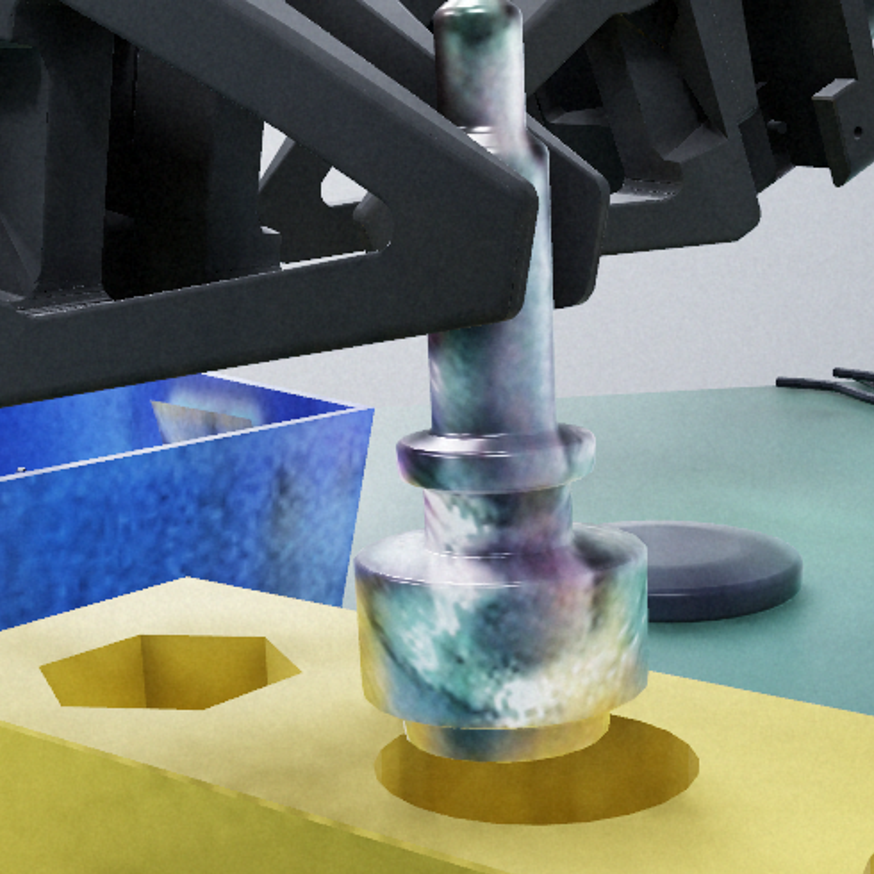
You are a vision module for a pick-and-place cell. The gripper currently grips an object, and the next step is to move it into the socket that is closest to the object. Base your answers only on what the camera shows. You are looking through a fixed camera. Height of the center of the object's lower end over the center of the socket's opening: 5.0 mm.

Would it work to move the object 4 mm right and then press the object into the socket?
Yes. It's already straight, so go ahead.

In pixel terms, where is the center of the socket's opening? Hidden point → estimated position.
(536, 761)

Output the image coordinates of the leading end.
(507, 729)

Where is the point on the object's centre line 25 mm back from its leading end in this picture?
(499, 535)

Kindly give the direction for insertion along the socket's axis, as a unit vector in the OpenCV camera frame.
[0.02, 0.95, 0.32]

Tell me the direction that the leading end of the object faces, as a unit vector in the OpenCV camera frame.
[0.05, 0.95, 0.29]

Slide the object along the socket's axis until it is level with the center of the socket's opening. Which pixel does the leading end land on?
(507, 766)
